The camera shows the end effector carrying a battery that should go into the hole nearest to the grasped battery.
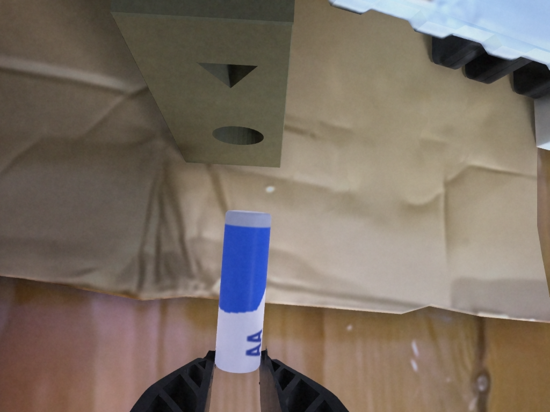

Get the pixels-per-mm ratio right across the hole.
2.9

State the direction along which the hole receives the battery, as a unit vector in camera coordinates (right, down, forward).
[0.05, -0.97, 0.22]

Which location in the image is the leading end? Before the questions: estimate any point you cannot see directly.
(248, 211)

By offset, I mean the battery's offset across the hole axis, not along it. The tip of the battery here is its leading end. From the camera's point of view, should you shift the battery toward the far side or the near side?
The far side

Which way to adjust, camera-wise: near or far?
Far.

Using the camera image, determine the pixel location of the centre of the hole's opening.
(238, 136)

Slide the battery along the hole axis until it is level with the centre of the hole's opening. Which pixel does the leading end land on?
(254, 125)

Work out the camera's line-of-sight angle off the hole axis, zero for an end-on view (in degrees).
70°

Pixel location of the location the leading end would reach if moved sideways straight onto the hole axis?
(232, 217)

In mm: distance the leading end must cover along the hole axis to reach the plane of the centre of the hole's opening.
28.7 mm

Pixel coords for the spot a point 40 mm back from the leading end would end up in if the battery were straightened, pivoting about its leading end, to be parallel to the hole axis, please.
(240, 343)

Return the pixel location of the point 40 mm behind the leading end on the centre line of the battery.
(239, 337)

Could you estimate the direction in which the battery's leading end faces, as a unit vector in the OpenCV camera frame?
[0.08, -1.00, -0.03]

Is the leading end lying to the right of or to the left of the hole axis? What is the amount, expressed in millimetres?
right, 5.3 mm

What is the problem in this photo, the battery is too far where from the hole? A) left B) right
B

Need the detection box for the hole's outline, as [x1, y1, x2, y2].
[212, 126, 263, 144]

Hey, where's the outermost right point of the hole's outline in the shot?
(263, 138)

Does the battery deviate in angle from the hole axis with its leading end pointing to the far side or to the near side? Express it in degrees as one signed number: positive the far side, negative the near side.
-15

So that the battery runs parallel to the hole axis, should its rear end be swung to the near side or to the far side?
near side
